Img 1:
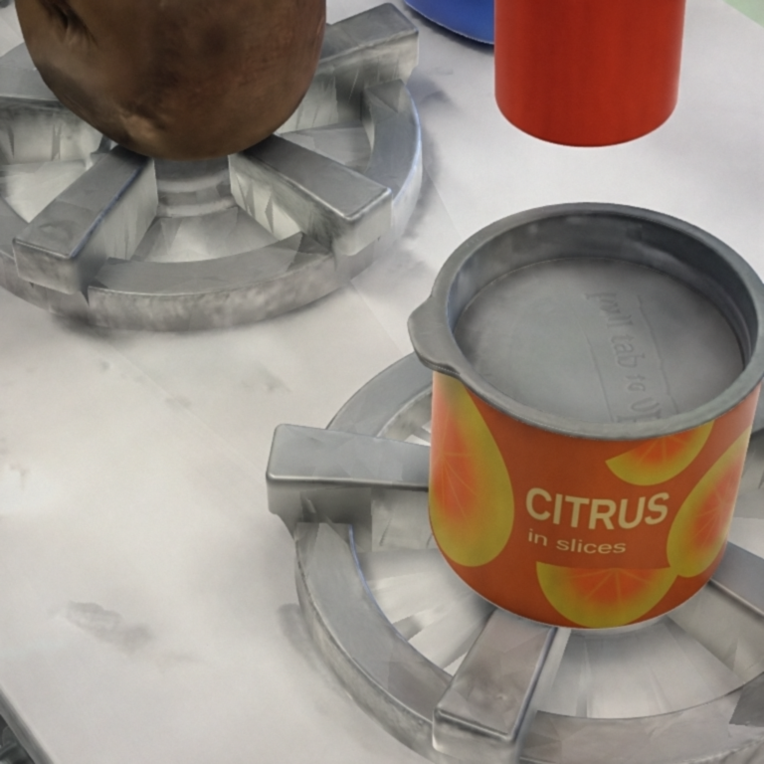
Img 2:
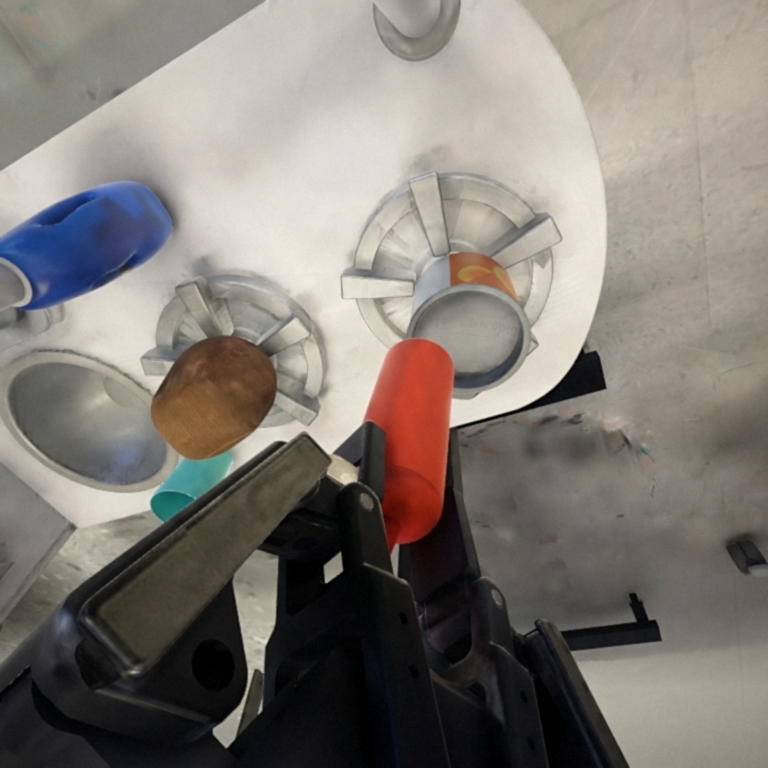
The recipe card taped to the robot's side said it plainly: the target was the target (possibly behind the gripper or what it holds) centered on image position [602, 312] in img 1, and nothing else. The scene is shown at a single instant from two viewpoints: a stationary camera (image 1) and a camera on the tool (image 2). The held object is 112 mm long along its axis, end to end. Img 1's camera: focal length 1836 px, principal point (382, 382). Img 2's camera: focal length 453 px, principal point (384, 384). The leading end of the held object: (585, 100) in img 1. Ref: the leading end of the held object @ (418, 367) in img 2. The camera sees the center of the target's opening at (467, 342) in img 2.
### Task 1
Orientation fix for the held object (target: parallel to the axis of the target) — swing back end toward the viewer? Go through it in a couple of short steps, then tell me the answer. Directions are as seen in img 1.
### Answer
Leading end at (585, 100)
10 mm back along its center line: (587, 54)
If it were straight, that would be at (589, 56)
The difference has a component of 2.4 px away from the viewer
At about 3.21 px/mm, that's 2.4 / 3.21 = 0.7 mm
Its back end leans asin(0.7 / 10) = 4° that way, so its leading end points toward the viewer
So: Yes
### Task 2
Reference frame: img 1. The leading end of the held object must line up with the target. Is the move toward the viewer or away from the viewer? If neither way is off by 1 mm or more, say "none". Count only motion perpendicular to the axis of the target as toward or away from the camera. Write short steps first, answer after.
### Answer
Img 1: leading end at (585, 100), target at (602, 312)
Img 2: leading end at (418, 367), target at (467, 342)
Let g be the gap along the axis, d the offset away from img 1's camera, and s the offset to the right in img 1
s ≈ -7.3 mm
In img 1 it looks 39.3 mm out along the axis: 0.73 g + 0.69 d + 0.01 s = 39.3
In img 2 it looks 8.6 mm out along the axis: 0.48 g - 0.48 d - 0.73 s = 8.6
Solving: g = 31.0 mm, d = 24.2 mm
So: Toward
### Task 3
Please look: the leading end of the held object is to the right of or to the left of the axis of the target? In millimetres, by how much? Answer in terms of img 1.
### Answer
7.3 mm left
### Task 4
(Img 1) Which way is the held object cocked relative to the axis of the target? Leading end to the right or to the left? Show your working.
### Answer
Leading end at (585, 100)
10 mm back along its center line: (587, 54)
If it were straight, that would be at (589, 56)
The difference has a component of 2.7 px to the left
At about 5.44 px/mm, that's 2.7 / 5.44 = 0.5 mm
Its back end leans asin(0.5 / 10) = 3° that way, so its leading end points to the right
So: Right
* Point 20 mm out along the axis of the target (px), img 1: (611, 233)
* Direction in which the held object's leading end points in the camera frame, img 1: [0.04, 0.75, 0.66]
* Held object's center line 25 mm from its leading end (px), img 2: (412, 398)
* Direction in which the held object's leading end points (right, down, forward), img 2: [0.18, -0.56, 0.81]
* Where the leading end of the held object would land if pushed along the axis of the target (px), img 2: (420, 337)
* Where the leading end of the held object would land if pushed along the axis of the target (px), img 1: (573, 225)
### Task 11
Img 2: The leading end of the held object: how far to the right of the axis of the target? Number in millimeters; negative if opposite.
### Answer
-25.0
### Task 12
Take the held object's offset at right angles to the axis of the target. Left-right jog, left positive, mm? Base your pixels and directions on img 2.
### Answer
-25.0 mm
